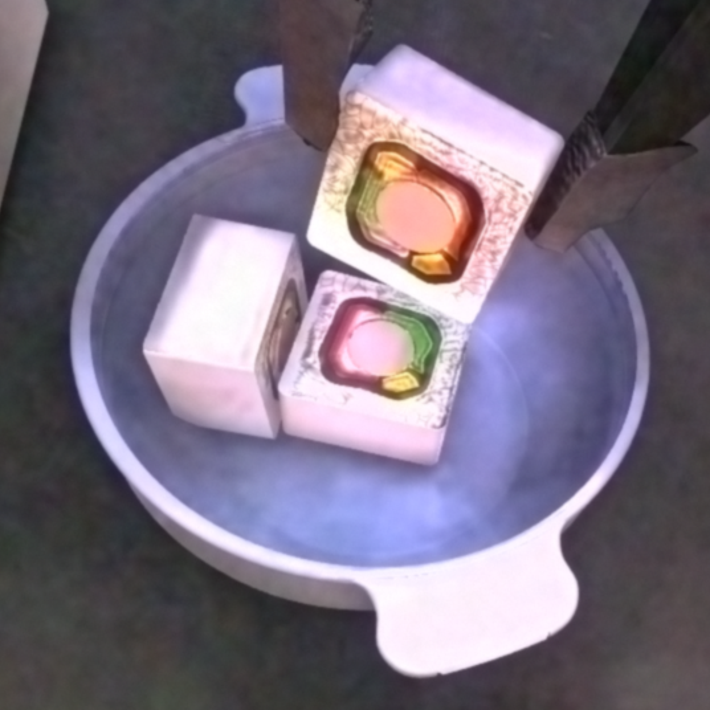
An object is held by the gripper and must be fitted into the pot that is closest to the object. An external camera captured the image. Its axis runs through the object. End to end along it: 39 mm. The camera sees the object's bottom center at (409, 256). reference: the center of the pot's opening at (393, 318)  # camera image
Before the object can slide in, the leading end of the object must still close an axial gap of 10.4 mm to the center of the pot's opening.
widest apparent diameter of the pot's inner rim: 545 px
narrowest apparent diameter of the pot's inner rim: 443 px
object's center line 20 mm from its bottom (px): (436, 188)
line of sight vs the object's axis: 48.4 degrees
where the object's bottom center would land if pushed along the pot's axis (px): (406, 284)
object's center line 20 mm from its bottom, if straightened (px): (417, 197)
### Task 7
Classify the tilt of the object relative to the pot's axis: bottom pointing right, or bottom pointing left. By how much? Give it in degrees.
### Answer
9.8 degrees left
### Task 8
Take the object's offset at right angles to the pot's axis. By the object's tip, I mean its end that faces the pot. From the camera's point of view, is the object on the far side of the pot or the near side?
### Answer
The far side
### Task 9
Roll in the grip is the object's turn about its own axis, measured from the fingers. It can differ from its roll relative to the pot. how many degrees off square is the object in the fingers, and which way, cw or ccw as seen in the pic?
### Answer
13.8° cw
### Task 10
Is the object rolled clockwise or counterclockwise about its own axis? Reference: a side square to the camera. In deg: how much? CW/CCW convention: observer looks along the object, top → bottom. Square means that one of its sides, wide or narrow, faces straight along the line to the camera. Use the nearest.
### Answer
9.2 degrees clockwise
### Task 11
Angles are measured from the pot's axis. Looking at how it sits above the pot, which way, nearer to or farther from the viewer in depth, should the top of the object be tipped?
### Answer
Toward the viewer
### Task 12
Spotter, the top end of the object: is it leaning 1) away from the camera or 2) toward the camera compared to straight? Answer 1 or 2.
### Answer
1
